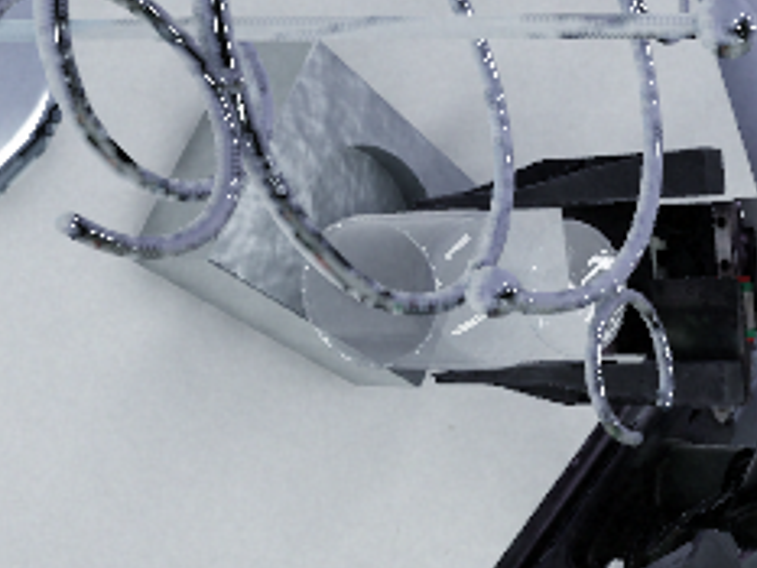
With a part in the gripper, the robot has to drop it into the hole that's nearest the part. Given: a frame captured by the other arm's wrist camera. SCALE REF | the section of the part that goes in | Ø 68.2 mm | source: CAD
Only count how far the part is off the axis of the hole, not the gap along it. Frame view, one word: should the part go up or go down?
up
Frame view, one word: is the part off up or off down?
down
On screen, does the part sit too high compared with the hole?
No
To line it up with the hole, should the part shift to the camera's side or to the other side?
the other side
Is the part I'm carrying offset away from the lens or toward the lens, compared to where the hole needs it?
It's offset toward the lens.
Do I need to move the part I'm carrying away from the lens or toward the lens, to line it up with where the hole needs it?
I need to move it away from the lens.
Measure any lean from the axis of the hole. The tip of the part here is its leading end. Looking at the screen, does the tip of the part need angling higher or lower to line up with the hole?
Higher
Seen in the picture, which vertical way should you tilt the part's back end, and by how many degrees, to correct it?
Down, 3°
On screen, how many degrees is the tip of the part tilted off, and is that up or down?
3°, down
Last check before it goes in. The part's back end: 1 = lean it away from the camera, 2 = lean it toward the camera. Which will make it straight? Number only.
1
